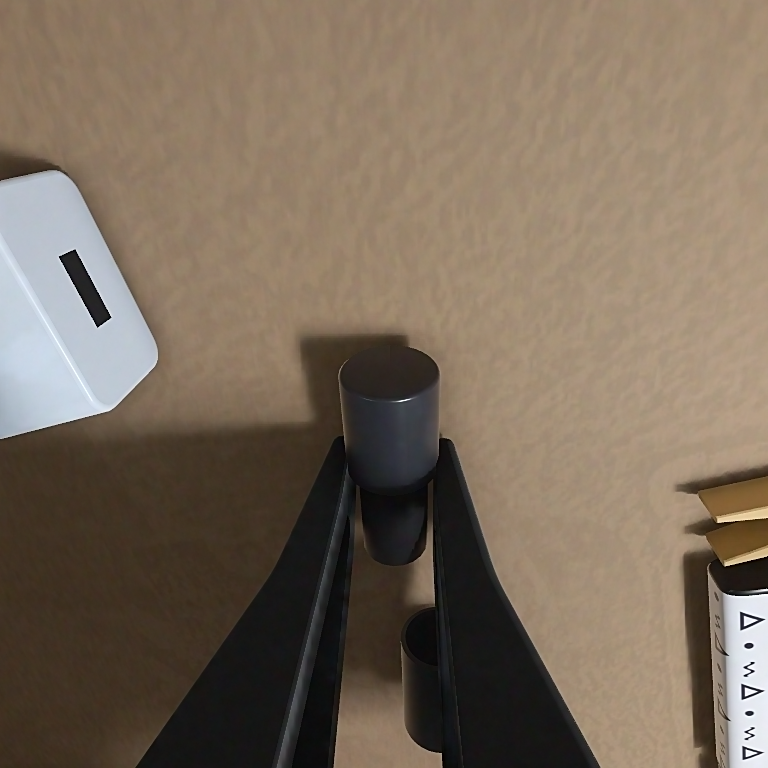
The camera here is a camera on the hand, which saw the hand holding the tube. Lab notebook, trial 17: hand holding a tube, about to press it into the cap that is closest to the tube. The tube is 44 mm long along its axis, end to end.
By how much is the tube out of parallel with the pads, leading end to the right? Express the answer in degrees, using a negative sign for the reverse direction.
1
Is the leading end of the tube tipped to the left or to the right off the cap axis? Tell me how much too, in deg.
left, 1 deg
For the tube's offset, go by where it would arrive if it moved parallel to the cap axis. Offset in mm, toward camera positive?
-3.6 mm
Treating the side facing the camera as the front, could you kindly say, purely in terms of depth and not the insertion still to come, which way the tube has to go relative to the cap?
Toward the front
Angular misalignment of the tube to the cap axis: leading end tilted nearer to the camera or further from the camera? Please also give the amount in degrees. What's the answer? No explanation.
further, 8 deg
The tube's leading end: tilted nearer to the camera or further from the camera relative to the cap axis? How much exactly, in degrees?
further, 8 deg
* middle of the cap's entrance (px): (439, 636)
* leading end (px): (395, 540)
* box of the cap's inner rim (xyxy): [405, 609, 473, 666]
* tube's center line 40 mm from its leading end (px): (389, 387)
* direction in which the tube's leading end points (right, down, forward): [0.04, 0.82, 0.57]
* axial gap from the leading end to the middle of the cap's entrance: 25.1 mm
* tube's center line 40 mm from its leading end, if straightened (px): (388, 371)
